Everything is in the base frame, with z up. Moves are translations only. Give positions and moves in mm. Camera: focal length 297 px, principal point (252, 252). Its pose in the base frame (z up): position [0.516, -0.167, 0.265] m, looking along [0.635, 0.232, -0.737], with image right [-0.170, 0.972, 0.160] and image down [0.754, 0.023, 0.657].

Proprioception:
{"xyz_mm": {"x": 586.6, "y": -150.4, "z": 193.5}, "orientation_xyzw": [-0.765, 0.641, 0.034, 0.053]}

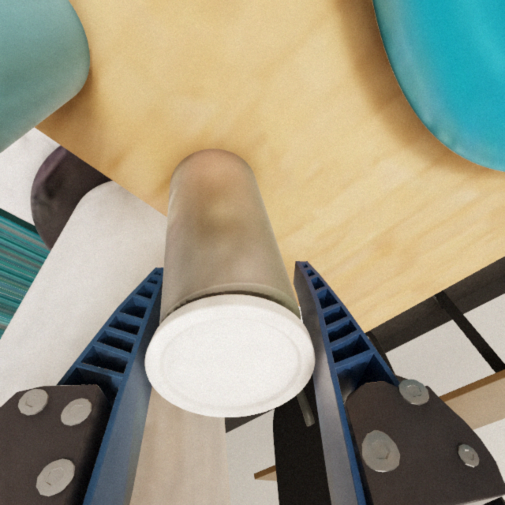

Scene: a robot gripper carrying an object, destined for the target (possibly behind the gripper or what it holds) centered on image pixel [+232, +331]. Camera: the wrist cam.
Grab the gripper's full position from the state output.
{"x": 586.6, "y": -150.4, "z": 193.5}

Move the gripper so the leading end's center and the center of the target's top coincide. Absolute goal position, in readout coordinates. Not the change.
{"x": 584.4, "y": -149.8, "z": 187.9}
